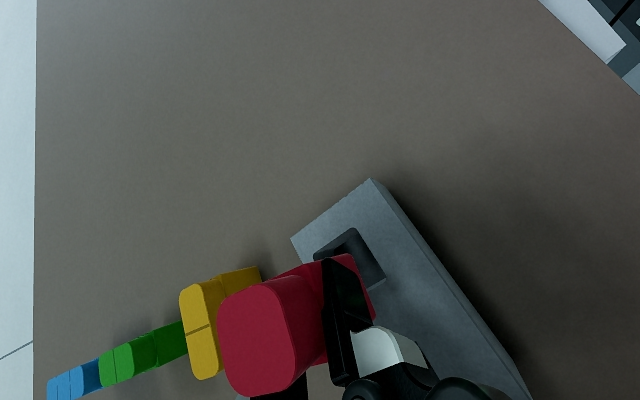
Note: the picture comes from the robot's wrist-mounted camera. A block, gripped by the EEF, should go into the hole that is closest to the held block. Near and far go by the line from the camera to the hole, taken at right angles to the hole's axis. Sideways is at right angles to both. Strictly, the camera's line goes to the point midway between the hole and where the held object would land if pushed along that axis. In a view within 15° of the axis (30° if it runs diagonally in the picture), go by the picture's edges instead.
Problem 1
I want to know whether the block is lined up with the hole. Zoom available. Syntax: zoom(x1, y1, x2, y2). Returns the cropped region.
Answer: zoom(270, 190, 480, 400)
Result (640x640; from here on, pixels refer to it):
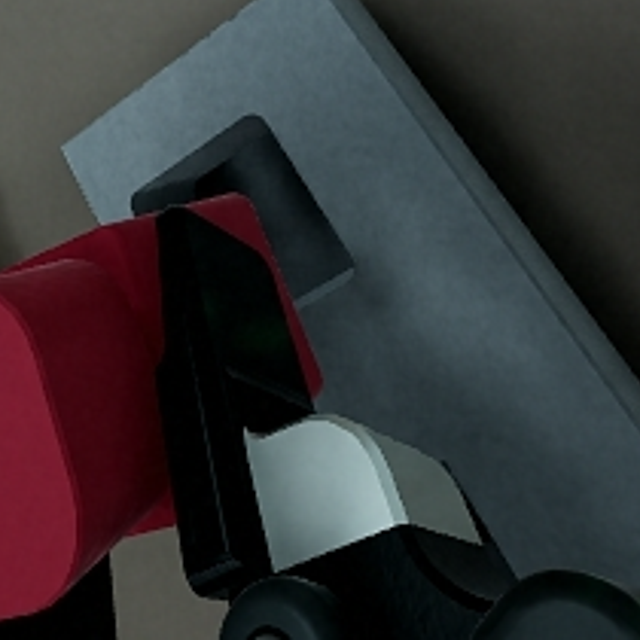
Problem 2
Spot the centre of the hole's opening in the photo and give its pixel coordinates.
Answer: [233, 233]
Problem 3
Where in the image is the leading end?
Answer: [200, 317]
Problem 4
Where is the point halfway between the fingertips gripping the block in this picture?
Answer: [111, 295]
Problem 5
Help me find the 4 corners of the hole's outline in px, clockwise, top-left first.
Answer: [124, 199], [256, 107], [362, 273], [210, 359]
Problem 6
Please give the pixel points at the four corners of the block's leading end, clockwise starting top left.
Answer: [92, 253], [246, 186], [331, 393], [155, 444]
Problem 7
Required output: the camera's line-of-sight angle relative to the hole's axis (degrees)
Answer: 23
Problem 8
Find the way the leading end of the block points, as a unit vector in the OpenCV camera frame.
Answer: [0.47, 0.12, 0.87]
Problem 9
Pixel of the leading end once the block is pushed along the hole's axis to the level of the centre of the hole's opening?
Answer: [244, 290]
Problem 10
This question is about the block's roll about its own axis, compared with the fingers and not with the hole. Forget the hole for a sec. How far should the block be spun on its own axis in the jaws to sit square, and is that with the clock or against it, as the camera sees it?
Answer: 8 degrees against the clock
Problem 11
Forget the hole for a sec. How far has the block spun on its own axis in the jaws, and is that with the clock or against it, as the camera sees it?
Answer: 8 degrees with the clock
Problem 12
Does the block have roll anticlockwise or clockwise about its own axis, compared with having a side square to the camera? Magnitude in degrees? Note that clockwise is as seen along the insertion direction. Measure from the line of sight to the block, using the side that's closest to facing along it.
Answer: 7° clockwise
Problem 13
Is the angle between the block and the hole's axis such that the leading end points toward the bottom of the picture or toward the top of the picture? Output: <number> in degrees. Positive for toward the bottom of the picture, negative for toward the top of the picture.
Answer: 1
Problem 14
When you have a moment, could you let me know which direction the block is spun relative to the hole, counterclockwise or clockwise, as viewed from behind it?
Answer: Clockwise
